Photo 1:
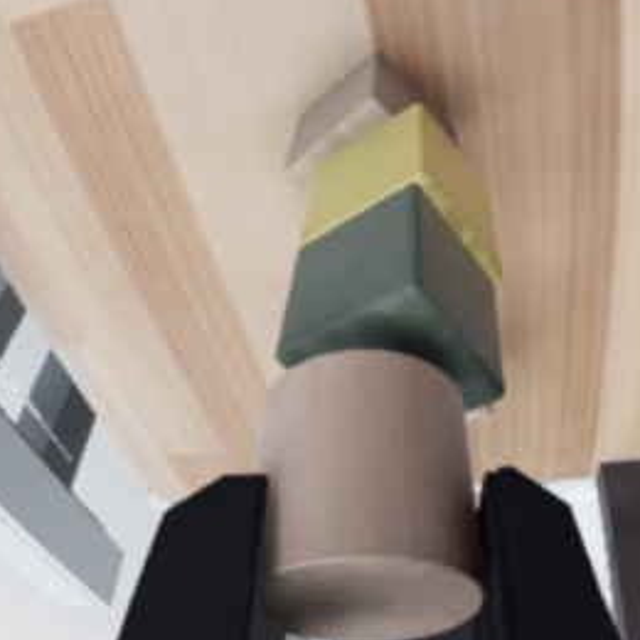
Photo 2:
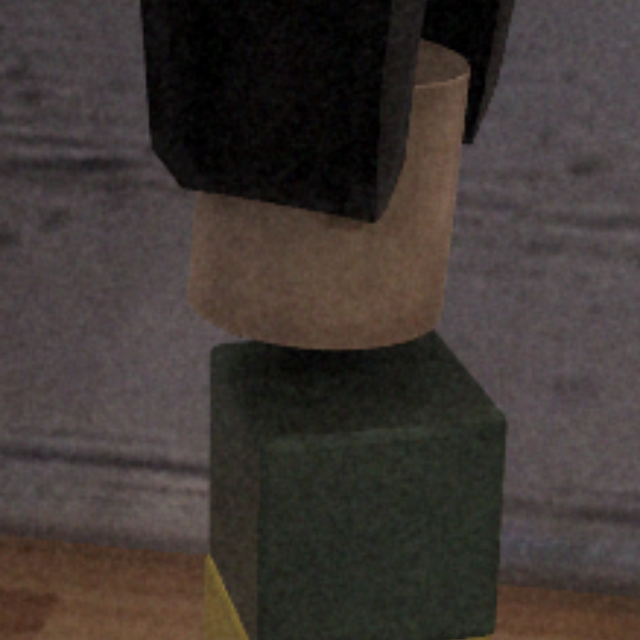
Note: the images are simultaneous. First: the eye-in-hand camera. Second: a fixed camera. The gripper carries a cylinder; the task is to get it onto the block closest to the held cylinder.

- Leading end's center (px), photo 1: (362, 416)
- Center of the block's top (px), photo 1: (393, 381)
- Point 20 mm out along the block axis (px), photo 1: (388, 491)
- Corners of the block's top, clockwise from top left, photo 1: (268, 360), (416, 287), (510, 401), (375, 452)
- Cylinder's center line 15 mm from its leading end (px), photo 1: (364, 510)
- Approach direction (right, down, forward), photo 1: [0.07, -0.74, 0.67]
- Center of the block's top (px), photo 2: (355, 376)
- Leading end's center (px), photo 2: (315, 303)
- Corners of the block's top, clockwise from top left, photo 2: (208, 340), (436, 320), (511, 415), (261, 441)
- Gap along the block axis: 10.0 mm
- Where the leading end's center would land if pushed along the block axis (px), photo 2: (312, 385)
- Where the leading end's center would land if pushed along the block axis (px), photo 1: (366, 364)

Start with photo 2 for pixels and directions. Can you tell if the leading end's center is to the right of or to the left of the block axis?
Left

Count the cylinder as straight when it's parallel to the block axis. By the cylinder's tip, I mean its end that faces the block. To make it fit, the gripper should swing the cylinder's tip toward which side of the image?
Right

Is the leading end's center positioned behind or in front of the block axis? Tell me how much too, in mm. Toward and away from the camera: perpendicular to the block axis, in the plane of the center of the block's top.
2.7 mm in front

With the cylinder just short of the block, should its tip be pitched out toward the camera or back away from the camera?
Back away from the camera

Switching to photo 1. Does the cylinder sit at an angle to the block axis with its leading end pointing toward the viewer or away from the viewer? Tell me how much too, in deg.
1° toward

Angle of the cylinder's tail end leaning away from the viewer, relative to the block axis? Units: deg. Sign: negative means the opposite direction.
+1

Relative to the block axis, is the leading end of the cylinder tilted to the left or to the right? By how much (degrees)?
4° left

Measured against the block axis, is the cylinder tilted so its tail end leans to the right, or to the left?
Right
